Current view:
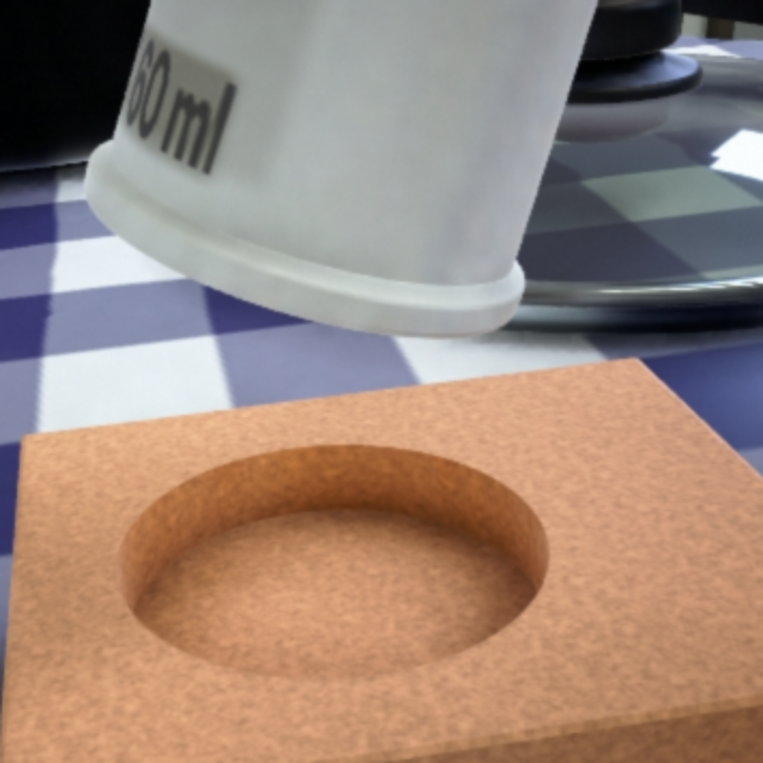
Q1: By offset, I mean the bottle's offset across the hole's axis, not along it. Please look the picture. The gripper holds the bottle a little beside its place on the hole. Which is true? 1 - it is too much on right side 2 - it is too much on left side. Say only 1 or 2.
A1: 2
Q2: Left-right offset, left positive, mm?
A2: 1 mm
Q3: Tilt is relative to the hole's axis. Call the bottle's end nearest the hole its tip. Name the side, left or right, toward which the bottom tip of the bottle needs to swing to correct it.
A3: right
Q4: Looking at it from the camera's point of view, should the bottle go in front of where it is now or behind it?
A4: behind
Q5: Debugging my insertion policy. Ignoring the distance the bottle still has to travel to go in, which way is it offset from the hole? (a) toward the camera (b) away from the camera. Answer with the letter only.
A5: a
